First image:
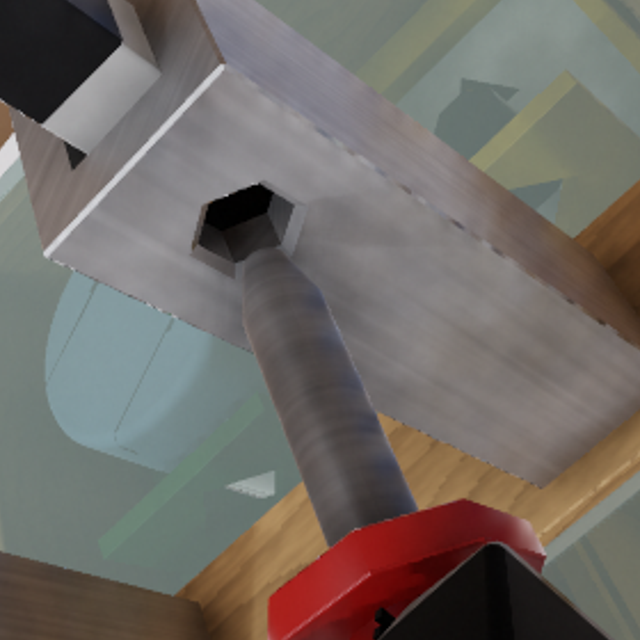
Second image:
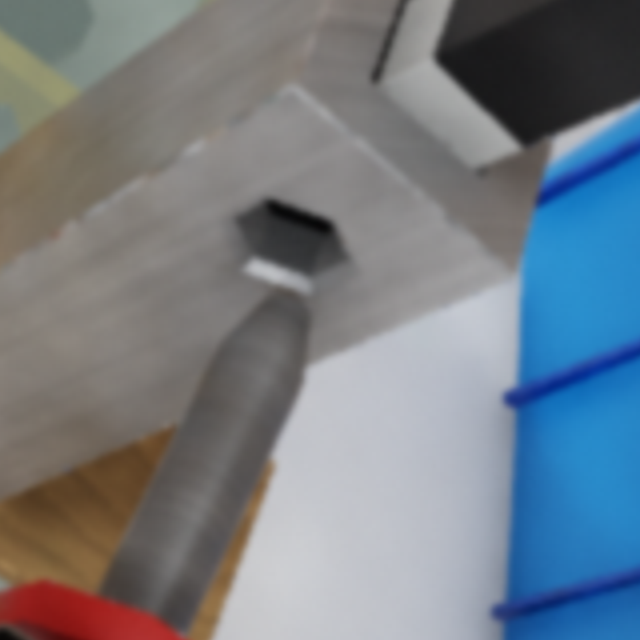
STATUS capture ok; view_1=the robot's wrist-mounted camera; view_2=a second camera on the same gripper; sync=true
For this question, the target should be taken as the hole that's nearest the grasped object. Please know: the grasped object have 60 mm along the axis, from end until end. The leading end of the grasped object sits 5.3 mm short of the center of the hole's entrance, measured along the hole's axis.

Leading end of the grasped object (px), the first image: [263, 260]
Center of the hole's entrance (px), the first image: [248, 230]
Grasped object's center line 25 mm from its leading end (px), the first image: [384, 553]
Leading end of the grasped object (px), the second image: [288, 307]
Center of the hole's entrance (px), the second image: [288, 246]
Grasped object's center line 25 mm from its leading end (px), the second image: [133, 630]
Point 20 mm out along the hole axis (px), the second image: [195, 490]
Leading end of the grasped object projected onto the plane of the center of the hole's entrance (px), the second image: [310, 247]
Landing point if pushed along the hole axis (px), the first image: [243, 215]

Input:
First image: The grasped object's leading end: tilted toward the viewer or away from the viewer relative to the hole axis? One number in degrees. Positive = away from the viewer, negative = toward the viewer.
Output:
-5

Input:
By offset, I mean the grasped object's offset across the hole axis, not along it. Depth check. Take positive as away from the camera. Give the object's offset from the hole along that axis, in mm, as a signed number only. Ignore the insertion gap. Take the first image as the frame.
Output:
-1.6

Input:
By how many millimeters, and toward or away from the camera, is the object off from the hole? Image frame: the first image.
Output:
1.6 mm toward the camera.

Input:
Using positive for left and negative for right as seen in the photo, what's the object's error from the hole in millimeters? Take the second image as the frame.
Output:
-1.4 mm

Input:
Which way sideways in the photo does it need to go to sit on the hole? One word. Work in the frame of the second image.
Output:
left
